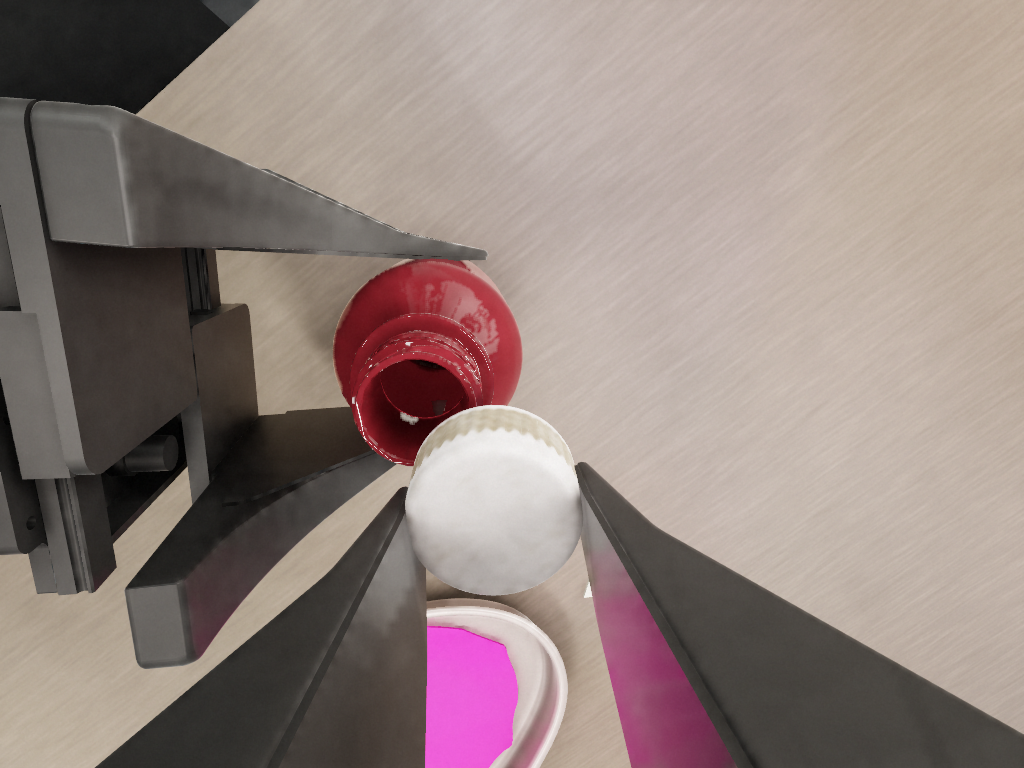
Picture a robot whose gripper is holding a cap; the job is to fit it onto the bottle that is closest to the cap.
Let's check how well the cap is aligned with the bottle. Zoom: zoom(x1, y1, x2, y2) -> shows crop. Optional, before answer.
zoom(250, 90, 700, 540)
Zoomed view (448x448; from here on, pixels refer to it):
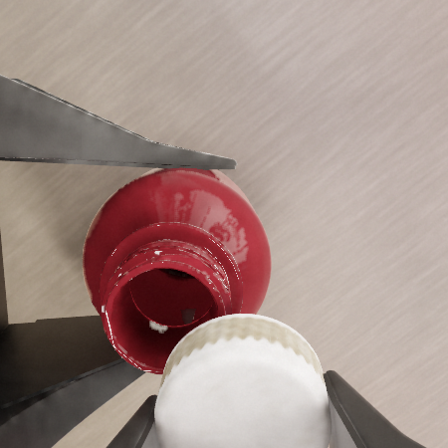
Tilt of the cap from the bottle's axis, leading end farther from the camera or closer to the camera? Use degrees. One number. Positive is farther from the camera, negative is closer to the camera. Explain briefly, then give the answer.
If it were straight, the cap would be seen about 26° from end-on
It's seen about 30° from end-on
Its rear end leans 30 - 26 = 4° farther from the camera, so its leading end points closer to the camera
Answer: -4
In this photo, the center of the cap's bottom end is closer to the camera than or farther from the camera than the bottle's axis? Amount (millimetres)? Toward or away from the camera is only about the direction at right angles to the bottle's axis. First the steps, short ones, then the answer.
Leading end at [243, 387], bottle at [165, 320]
Gap along the axis ≈ 11.5 mm
Pushed straight on, it lands at [240, 363]
Its miss has a component of 42.0 px farther from the camera
Scale that way ≈ 4.6 px/mm
Offset = 42.0 / 4.6 = 9.1 mm
Answer: Farther, 9.1 mm
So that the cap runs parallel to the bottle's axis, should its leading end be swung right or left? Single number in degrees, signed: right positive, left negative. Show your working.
Leading end at [243, 387]
10 mm back along its center line: [243, 417]
If it were straight, that would be at [246, 413]
The difference has a component of 3.2 px left
At about 5.85 px/mm, that's 3.2 / 5.85 = 0.5 mm
Its rear end leans asin(0.5 / 10) = 3° that way, so its leading end points right
Answer: -3
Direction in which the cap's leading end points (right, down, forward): [-0.03, -0.34, 0.94]
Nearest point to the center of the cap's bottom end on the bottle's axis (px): [160, 340]
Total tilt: 5°
